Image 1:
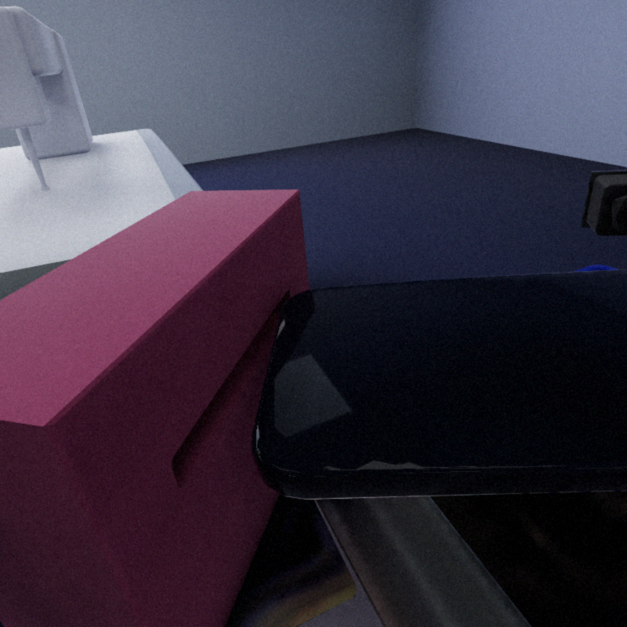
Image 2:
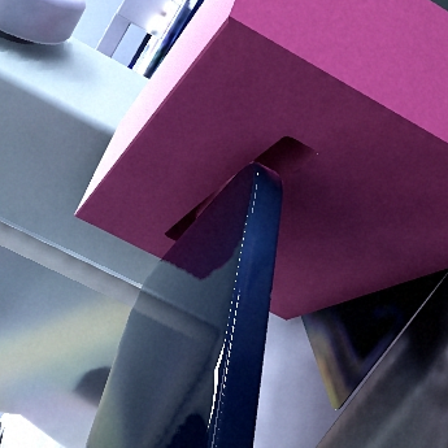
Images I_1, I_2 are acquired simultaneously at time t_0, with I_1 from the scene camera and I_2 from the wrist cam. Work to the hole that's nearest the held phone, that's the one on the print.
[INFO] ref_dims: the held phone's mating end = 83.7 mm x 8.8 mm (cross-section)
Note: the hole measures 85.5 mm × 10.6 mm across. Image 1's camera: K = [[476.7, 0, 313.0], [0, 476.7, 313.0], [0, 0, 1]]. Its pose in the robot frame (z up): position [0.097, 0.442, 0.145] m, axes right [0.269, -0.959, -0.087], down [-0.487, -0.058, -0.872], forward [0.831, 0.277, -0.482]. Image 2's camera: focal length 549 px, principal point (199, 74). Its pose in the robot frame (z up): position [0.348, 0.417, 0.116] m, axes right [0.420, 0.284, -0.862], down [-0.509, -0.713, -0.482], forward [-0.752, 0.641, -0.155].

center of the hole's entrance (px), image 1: (247, 366)
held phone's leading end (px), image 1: (269, 369)
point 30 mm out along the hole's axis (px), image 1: (344, 375)
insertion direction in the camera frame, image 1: [-0.96, -0.06, 0.28]
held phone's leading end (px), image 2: (202, 227)
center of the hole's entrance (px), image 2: (226, 200)
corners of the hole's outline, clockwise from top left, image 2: (161, 233), (285, 134), (321, 153), (186, 246)
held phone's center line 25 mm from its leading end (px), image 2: (184, 302)
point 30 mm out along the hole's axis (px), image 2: (198, 294)
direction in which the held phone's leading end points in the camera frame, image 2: [0.20, -0.58, 0.79]
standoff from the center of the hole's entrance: 9.4 mm
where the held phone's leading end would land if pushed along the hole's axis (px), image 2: (211, 201)
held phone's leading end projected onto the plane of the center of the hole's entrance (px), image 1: (239, 366)
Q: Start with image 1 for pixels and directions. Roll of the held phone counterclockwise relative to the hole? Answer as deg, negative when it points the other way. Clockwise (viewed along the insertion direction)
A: 1
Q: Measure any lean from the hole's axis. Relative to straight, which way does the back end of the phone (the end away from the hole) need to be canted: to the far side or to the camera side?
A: Camera side
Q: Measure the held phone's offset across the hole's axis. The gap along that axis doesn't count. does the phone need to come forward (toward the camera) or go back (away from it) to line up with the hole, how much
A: back, 5.5 mm
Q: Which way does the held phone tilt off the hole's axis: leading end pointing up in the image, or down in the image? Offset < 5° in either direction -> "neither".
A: down
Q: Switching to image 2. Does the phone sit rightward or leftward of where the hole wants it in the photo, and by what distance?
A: Leftward, 4.5 mm
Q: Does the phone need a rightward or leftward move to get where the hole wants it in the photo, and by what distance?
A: Rightward, 4.5 mm
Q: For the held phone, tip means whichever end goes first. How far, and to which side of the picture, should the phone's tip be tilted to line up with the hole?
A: 3° to the right
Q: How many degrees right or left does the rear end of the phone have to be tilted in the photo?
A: 3° left.
